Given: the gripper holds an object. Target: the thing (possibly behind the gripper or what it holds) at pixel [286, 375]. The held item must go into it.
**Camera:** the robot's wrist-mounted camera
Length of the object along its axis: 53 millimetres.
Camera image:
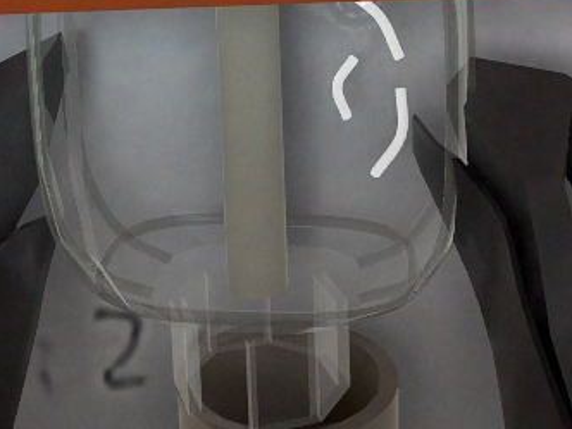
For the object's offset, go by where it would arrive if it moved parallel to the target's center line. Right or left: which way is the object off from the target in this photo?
It's off to the left.

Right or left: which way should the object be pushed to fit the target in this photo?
It should be pushed to the right.

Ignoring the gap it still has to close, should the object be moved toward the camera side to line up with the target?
No

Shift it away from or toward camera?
Away
